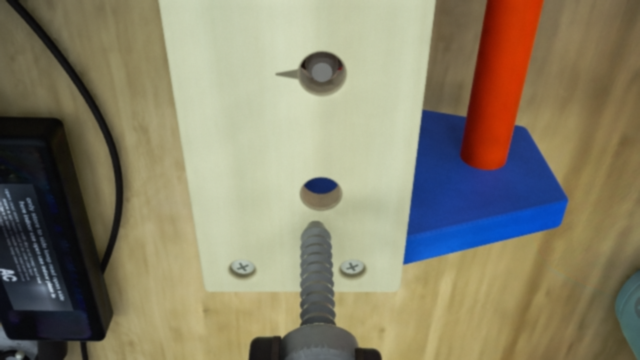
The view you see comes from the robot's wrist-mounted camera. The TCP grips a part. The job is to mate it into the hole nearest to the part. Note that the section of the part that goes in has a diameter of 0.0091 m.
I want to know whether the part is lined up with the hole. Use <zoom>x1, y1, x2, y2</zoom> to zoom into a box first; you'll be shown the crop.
<zoom>210, 140, 420, 350</zoom>
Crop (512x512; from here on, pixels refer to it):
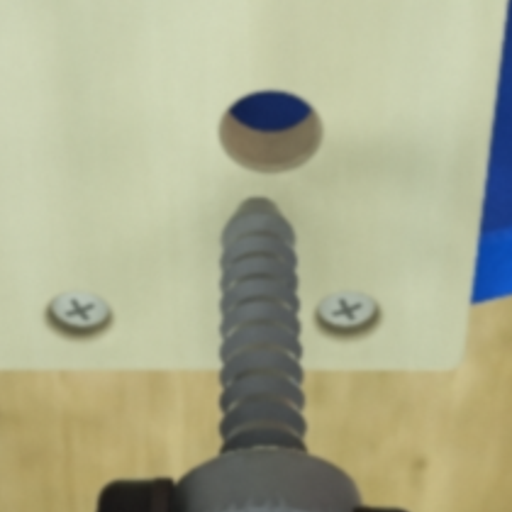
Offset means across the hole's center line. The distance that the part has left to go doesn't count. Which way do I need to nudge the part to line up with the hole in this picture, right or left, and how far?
Right, 1.7 mm
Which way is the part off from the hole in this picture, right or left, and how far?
Left, 1.7 mm
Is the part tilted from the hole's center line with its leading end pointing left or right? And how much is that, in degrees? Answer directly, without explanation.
1° left
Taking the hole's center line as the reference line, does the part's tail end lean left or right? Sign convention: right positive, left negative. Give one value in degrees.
1
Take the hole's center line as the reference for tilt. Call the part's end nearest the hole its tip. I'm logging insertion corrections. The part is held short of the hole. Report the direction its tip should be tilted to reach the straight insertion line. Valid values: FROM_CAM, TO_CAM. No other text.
FROM_CAM
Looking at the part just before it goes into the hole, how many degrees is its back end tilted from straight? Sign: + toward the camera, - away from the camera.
-4°
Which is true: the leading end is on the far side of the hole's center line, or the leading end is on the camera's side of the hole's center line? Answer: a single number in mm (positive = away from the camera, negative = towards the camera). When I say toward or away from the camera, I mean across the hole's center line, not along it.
4.6
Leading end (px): x=257, y=213
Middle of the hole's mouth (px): x=270, y=133
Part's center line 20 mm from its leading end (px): x=260, y=338
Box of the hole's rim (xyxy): [222, 93, 318, 170]
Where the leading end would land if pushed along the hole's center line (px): x=257, y=161
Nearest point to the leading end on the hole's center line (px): x=271, y=184
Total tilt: 4°
